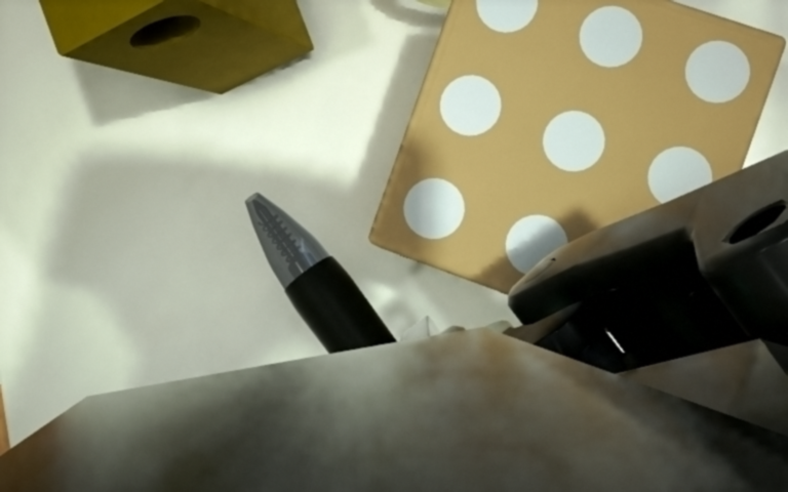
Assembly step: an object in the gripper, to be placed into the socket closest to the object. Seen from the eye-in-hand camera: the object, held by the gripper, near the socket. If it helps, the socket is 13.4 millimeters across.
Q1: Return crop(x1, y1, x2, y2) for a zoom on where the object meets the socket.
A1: crop(0, 0, 490, 490)
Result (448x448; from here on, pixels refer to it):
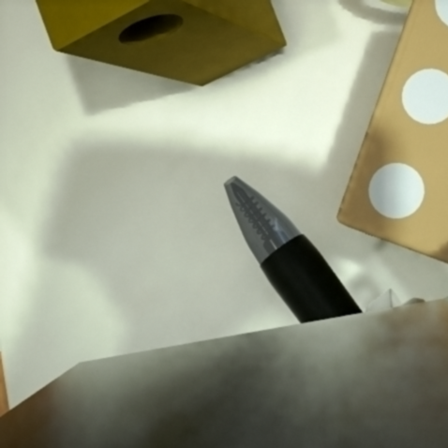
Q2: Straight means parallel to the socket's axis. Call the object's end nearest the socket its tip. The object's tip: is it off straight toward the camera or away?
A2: Away, by 6°.
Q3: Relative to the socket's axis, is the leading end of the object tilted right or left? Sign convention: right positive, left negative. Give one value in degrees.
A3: -16
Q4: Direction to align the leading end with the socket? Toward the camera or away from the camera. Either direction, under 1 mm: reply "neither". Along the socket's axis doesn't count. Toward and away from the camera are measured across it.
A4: Toward
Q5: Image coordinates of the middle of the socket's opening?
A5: [151, 29]
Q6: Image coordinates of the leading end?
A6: [230, 180]
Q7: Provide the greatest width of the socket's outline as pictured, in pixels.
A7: 67
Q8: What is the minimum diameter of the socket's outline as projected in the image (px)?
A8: 24
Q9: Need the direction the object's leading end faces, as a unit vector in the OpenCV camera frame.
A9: [-0.60, -0.79, 0.12]
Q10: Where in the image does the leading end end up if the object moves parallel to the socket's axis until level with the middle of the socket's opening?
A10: [172, 26]
